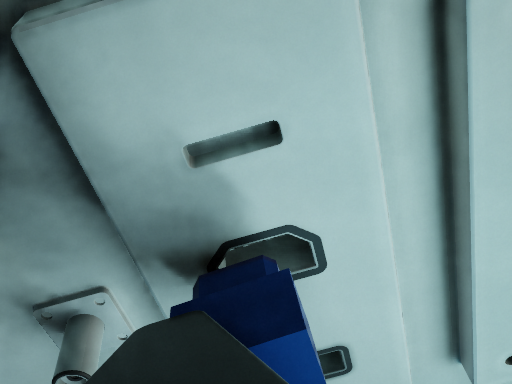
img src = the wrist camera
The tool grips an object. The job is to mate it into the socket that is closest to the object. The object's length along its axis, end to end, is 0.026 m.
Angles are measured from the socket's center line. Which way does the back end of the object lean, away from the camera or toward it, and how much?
Toward the camera, 11 degrees.
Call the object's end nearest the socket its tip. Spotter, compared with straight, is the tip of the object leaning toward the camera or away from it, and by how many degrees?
Away from the camera, 11°
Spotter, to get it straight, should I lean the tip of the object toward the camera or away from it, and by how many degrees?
Toward the camera, 11°
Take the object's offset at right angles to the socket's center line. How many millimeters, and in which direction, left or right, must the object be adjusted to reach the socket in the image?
6.0 mm, right
